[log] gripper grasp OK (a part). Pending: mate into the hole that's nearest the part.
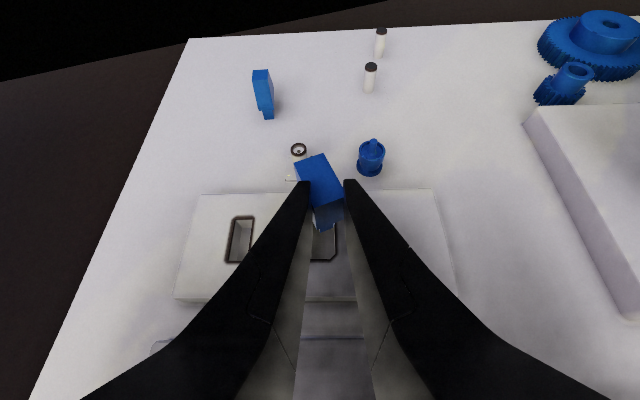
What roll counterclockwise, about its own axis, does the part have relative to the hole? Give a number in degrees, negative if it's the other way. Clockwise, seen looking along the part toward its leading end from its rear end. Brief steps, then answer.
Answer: Across its leading end, its midline runs from (313, 216) to (329, 210)
Matched to the hole, that would run from (312, 213) to (330, 213)
So it's rolled about 22° counterclockwise
Final answer: 22

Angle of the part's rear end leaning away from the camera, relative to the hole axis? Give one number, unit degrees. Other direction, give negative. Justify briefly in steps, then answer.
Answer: If it were straight, the part would be seen about 26° from end-on
It's seen about 28° from end-on
Its rear end leans 28 - 26 = 2° farther from the camera, so its leading end points closer to the camera
Final answer: 2

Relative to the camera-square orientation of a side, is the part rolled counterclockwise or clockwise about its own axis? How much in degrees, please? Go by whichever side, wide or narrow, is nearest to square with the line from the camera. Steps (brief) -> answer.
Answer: Across its leading end, its midline runs from (313, 216) to (329, 210)
Square to the camera, that would run from (312, 214) to (330, 212)
So it's rolled about 18° counterclockwise
Final answer: Counterclockwise, 18 degrees

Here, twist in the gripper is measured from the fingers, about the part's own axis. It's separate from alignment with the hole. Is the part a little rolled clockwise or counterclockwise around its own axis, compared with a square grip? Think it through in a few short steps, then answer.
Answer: Across its leading end, its midline runs from (313, 216) to (329, 210)
Square in the fingers, that would run from (312, 213) to (330, 213)
So it's rolled about 21° counterclockwise
Final answer: Counterclockwise

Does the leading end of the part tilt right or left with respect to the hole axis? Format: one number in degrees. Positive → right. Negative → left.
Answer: -1

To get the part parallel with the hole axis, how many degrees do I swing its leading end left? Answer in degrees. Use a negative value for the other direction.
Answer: -1

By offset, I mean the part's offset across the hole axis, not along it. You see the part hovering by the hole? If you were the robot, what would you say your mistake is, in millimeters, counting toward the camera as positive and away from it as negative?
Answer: -8.2 mm

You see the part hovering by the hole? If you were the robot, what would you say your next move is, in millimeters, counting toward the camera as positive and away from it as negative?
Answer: +8.2 mm

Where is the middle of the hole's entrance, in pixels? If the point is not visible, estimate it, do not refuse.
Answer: (322, 237)

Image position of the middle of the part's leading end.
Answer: (321, 213)

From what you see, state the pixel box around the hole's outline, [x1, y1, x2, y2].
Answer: [309, 217, 335, 259]

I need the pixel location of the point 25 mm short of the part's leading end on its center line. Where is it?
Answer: (319, 180)

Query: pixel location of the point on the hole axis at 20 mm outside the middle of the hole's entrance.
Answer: (320, 218)

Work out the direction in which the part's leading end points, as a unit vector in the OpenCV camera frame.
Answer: [0.04, 0.51, 0.86]

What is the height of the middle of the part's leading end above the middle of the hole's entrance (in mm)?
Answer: 7.2 mm

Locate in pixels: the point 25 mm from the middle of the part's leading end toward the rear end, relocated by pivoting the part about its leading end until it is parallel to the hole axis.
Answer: (318, 182)

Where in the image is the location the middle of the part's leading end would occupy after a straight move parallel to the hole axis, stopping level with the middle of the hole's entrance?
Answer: (322, 220)

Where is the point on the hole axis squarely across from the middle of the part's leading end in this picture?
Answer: (321, 231)
